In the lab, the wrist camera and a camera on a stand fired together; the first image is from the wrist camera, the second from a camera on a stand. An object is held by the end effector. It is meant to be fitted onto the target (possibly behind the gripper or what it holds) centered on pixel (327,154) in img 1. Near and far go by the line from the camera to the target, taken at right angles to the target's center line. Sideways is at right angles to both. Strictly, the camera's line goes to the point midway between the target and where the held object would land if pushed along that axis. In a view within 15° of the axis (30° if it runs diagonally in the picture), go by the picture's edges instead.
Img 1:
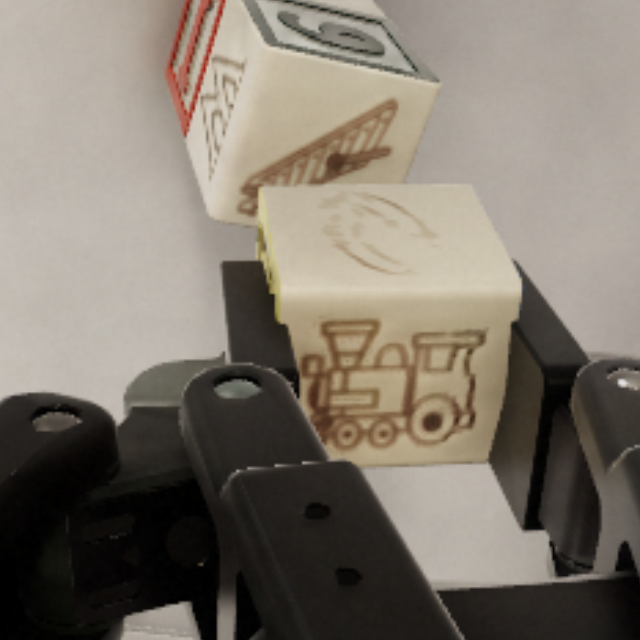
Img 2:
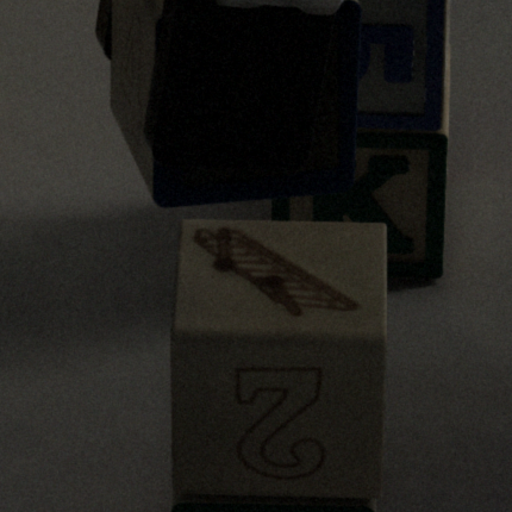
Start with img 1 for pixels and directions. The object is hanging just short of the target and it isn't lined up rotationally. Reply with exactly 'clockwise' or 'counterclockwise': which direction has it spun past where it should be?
counterclockwise
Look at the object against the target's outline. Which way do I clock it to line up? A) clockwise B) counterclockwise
A
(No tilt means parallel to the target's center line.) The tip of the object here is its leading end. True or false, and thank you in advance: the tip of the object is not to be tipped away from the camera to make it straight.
True
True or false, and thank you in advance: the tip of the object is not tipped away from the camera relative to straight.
False
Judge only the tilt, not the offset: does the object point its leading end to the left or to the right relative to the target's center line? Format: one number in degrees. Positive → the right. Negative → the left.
+4
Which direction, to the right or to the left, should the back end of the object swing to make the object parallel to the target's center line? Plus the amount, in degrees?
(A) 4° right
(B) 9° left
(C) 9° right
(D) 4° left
A
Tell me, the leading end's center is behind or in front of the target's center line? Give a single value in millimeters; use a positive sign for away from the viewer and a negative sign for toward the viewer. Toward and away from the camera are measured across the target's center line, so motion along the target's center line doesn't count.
+6.7
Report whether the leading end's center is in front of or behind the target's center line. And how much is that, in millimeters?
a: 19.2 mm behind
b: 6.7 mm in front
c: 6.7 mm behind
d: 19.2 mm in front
c
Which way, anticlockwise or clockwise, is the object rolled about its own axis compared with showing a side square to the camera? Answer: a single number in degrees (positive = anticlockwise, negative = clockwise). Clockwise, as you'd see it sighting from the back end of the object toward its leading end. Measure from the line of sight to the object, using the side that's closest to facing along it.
-19
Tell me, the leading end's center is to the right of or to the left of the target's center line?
Left
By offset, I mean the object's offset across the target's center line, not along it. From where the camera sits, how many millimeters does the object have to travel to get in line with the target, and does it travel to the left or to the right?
3.4 mm, to the right
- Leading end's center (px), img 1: (359, 269)
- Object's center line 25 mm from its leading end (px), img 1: (389, 366)
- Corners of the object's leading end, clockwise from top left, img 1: (258, 181), (470, 179), (449, 348), (252, 353)
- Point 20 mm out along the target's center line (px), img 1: (360, 217)
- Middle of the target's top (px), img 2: (281, 274)
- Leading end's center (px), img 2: (229, 153)
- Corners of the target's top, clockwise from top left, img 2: (179, 214), (388, 218), (388, 337), (168, 333)
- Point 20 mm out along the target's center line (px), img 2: (281, 157)
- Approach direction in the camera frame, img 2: [0.04, 0.83, 0.55]
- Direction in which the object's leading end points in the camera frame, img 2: [0.01, 0.89, 0.46]
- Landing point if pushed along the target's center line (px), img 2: (229, 281)
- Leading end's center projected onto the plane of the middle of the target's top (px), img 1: (324, 196)
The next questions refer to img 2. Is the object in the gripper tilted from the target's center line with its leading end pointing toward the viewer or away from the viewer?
Toward
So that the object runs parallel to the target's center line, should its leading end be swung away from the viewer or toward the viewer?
Away
